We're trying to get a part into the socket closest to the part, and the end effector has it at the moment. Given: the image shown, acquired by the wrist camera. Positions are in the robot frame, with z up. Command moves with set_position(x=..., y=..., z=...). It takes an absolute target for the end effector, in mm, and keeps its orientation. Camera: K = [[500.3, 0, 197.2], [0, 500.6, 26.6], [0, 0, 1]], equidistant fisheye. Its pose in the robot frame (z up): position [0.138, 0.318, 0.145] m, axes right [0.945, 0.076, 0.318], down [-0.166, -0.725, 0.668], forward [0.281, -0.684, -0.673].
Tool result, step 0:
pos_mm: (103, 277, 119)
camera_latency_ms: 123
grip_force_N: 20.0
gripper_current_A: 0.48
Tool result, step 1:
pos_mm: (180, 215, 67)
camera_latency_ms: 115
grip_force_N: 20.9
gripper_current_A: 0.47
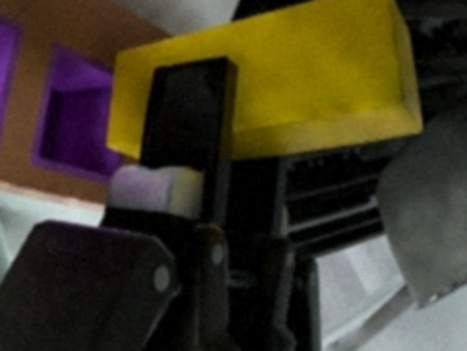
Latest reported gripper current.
0.47 A
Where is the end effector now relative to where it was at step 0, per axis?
(77, -62, -52)
